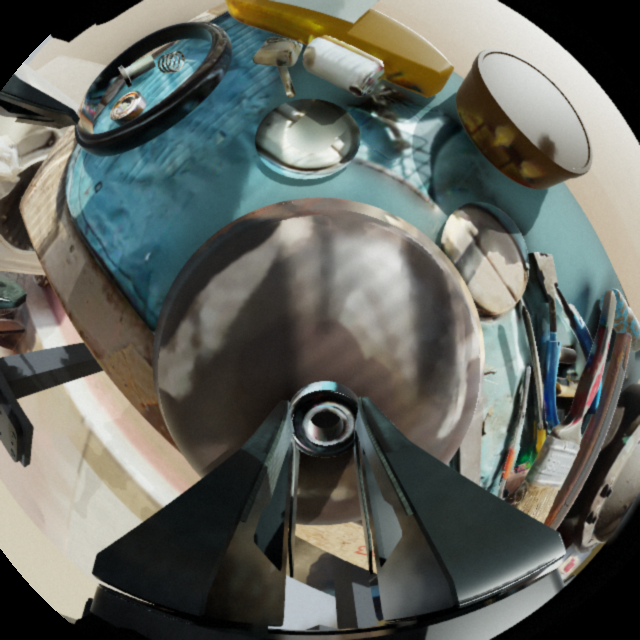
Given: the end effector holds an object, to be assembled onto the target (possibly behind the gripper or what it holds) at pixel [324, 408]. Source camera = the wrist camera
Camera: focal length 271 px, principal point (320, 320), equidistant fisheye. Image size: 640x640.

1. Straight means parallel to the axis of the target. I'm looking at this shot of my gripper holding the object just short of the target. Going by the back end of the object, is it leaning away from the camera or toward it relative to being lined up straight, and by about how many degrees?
Away from the camera, 4.8°
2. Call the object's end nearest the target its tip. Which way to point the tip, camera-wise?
Away from the camera.
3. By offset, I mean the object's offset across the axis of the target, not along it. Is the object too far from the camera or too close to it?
Too far from the camera, by 1.4 mm.
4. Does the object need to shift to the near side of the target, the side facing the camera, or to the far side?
near
